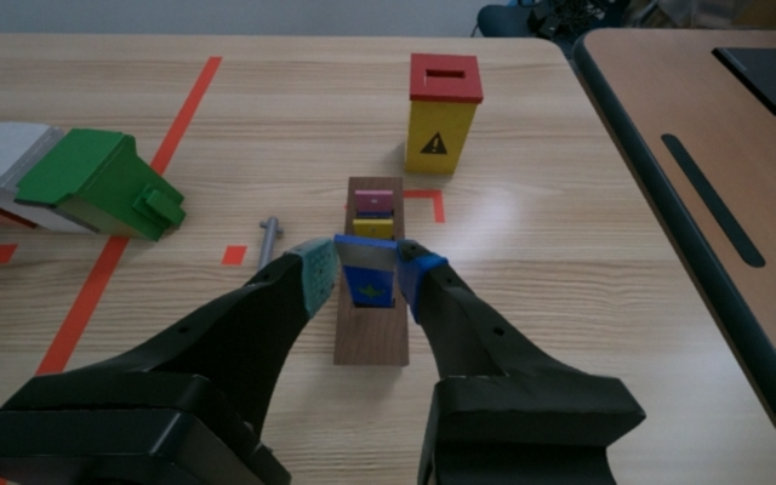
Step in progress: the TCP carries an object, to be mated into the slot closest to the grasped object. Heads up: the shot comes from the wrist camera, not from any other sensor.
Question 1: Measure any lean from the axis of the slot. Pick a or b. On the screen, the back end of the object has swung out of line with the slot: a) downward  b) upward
b
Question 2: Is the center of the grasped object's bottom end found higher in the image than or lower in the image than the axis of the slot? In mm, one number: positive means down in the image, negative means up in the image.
-0.3
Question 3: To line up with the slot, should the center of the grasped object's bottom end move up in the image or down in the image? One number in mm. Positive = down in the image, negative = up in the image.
0.3
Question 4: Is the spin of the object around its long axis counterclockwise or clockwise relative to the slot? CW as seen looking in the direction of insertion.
clockwise
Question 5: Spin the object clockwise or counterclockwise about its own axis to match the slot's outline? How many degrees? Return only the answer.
8 degrees counterclockwise
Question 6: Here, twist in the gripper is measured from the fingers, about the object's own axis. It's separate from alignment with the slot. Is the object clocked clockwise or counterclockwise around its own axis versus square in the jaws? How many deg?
8 degrees clockwise
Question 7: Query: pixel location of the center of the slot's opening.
(372, 303)
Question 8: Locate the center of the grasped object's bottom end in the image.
(372, 302)
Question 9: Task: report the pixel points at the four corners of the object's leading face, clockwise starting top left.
(353, 297), (392, 302), (391, 307), (352, 301)
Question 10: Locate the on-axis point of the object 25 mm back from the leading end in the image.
(370, 287)
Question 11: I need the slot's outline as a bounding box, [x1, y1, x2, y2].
[350, 298, 394, 308]
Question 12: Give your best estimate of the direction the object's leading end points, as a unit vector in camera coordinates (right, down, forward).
[-0.01, 0.52, 0.85]
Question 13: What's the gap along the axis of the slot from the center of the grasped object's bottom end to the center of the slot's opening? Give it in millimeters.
Can't tell exactly when looking along the axis: about 0 to 5 mm. A side view would settle it.
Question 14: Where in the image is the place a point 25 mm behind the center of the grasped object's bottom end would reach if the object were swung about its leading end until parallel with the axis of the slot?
(370, 291)
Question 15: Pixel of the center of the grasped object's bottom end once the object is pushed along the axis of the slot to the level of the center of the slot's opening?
(372, 303)
